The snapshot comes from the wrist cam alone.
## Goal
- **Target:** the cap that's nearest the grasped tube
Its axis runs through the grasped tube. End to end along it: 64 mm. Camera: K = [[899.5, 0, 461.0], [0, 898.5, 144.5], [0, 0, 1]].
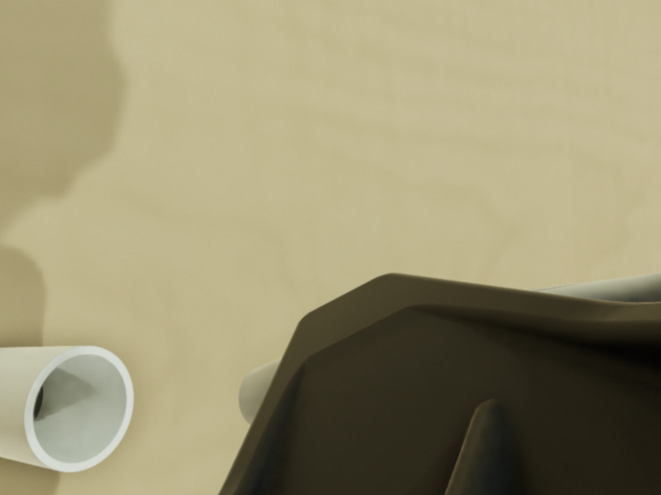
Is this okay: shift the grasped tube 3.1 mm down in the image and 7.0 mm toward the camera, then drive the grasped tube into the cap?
Not yet. Tilt the grasped tube's back end 8° down in the image, pivoting on its leading end. Then make that move, and guide it straight in.
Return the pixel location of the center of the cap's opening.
(82, 407)
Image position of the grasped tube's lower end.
(256, 398)
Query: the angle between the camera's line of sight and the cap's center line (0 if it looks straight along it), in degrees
36
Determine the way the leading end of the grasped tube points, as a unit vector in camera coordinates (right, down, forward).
[-0.83, 0.23, 0.50]
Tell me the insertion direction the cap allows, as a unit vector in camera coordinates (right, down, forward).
[-0.84, 0.09, 0.53]
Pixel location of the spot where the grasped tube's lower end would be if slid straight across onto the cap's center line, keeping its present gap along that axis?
(207, 421)
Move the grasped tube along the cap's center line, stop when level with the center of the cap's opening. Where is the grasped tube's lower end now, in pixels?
(134, 387)
